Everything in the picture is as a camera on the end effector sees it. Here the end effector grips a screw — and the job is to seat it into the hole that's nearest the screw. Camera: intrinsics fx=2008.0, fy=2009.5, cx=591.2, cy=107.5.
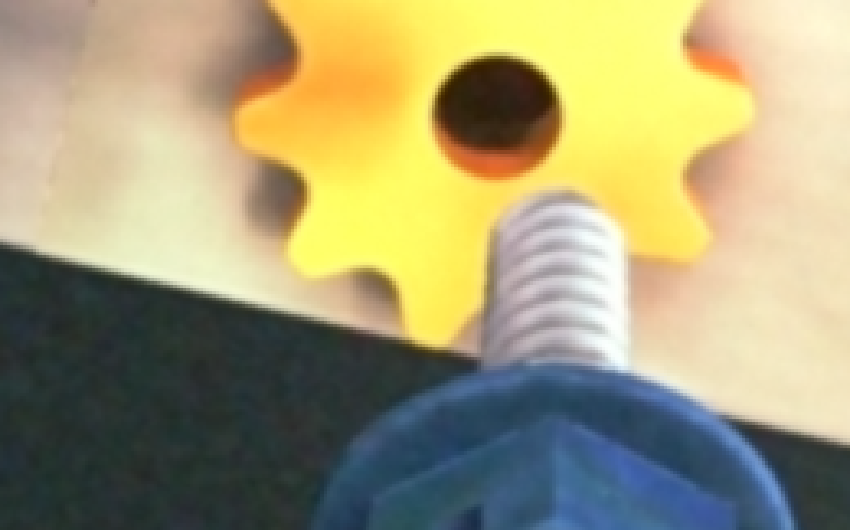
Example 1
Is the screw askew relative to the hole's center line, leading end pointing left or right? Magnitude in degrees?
6° right
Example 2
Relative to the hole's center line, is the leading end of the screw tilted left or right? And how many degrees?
6° right
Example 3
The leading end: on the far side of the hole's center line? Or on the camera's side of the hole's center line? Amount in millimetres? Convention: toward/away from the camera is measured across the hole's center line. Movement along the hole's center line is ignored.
3 mm to the far side
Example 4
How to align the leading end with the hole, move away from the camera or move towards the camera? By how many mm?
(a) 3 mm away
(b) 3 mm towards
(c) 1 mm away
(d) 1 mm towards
b
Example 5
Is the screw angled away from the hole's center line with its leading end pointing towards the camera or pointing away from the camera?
Towards
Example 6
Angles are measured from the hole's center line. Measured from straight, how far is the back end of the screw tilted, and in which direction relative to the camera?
7°, away from the camera
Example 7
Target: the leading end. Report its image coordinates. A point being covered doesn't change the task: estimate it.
(551, 239)
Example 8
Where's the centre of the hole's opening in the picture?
(496, 118)
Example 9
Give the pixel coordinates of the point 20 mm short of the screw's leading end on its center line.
(547, 361)
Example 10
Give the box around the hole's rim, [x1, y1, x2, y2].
[431, 55, 561, 180]
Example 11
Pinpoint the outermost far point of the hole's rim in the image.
(506, 179)
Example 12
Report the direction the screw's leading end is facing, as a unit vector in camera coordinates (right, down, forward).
[-0.01, -0.43, 0.90]
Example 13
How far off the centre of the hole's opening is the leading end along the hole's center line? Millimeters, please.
29 mm
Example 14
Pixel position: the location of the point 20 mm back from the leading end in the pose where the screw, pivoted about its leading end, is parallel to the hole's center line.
(567, 331)
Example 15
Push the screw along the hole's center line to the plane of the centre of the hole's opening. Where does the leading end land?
(532, 137)
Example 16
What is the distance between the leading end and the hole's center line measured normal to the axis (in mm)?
4
